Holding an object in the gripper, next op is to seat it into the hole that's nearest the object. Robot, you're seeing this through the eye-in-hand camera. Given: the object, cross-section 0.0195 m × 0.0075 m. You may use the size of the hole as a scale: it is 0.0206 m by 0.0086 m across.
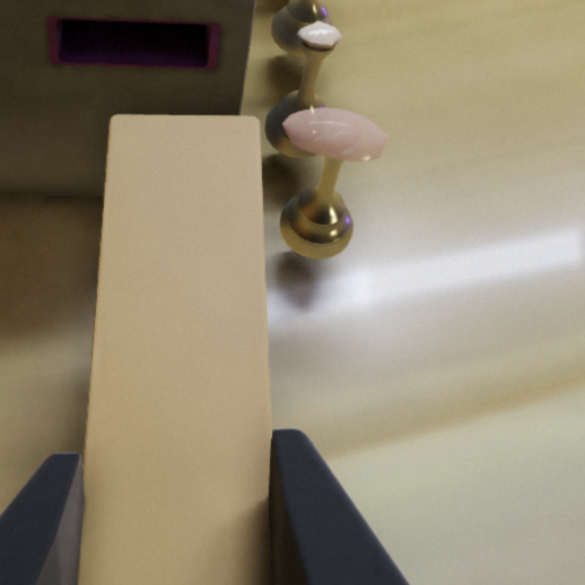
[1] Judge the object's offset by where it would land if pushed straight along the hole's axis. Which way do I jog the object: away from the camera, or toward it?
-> toward

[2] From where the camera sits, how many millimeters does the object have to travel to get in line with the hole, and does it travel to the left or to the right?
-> 7.0 mm, to the left

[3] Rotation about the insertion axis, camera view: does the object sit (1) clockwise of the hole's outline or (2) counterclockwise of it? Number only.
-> 2

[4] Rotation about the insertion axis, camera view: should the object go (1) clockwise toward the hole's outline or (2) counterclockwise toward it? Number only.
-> 1
